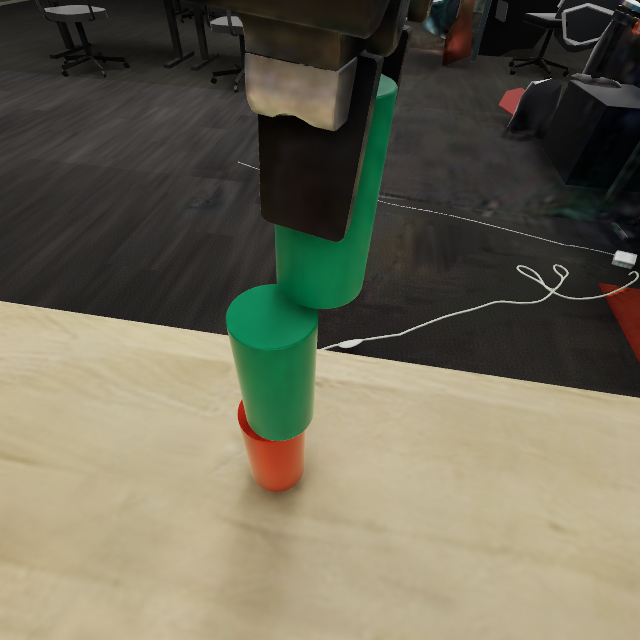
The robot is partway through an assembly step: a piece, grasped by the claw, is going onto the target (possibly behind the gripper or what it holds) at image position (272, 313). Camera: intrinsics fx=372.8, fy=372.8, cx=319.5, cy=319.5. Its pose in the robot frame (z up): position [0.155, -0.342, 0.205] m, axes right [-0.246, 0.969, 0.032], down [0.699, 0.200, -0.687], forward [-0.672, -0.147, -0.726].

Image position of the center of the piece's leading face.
x=319, y=280
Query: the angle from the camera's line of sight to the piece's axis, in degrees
50
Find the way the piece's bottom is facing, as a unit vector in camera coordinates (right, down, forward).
[-0.06, 0.69, 0.72]
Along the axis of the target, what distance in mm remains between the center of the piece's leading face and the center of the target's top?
1.9 mm
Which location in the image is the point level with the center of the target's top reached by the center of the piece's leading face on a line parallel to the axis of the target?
x=319, y=284
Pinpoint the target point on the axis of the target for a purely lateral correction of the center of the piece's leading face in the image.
x=271, y=309
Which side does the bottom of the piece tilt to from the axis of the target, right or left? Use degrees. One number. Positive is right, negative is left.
-1
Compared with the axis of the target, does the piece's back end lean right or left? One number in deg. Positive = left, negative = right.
-1
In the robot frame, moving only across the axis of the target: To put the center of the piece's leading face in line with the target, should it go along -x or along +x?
+x
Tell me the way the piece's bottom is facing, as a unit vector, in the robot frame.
[0.02, -0.02, -1.00]
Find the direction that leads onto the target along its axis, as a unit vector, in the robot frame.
[0.00, 0.00, -1.00]
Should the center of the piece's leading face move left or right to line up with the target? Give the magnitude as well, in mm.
15.9 mm left
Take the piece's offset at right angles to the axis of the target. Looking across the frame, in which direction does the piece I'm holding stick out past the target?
To the right.
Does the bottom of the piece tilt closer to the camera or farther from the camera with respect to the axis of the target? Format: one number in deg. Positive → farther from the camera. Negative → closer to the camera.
-1
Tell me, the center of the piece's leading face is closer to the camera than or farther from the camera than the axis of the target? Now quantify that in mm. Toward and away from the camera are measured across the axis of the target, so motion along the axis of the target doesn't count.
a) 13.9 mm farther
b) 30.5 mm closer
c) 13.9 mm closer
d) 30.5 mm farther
a
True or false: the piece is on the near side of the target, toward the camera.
False
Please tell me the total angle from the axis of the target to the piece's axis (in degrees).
2
